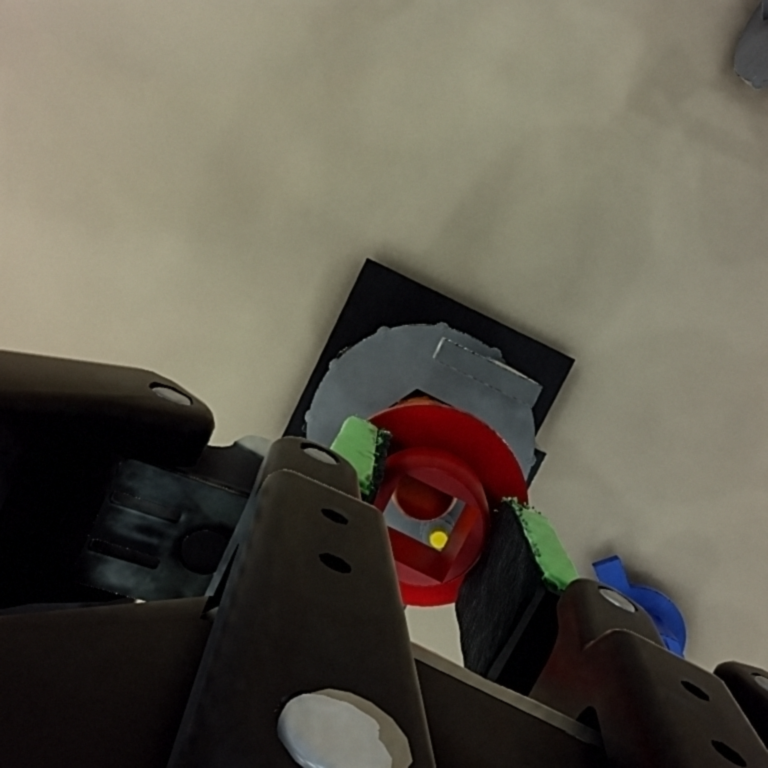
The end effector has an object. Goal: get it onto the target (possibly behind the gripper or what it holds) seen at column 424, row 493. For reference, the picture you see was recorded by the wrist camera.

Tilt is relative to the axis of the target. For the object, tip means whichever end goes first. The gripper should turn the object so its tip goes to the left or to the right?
So the tip goes to the left.
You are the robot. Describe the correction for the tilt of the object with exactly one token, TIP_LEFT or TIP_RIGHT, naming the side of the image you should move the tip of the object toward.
TIP_LEFT
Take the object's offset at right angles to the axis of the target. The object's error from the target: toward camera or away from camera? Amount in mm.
Away from camera, 1.5 mm.
